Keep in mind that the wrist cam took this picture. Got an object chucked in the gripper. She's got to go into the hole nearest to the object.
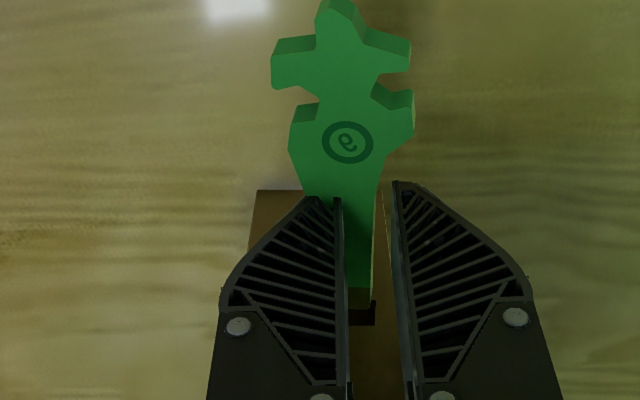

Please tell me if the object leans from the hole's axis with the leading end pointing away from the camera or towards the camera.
Away
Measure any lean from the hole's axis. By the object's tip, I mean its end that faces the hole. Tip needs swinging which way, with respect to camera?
Toward the camera.
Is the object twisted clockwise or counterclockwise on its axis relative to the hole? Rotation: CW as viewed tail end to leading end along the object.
Clockwise
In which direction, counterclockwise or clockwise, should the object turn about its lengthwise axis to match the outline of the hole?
Counterclockwise
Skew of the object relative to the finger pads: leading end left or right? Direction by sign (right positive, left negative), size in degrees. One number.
-2
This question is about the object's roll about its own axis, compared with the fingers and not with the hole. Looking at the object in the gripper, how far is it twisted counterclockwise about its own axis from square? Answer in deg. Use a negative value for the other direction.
-8
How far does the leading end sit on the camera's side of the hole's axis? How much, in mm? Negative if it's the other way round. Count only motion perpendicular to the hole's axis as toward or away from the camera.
0.7
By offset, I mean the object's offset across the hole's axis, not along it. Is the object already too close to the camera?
Yes
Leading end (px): (345, 300)
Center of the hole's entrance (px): (345, 312)
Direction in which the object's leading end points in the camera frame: [0.03, 0.77, 0.64]
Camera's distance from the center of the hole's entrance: 20.4 cm
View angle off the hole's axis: 51°
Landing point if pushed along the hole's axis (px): (345, 314)
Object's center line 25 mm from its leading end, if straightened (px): (347, 220)
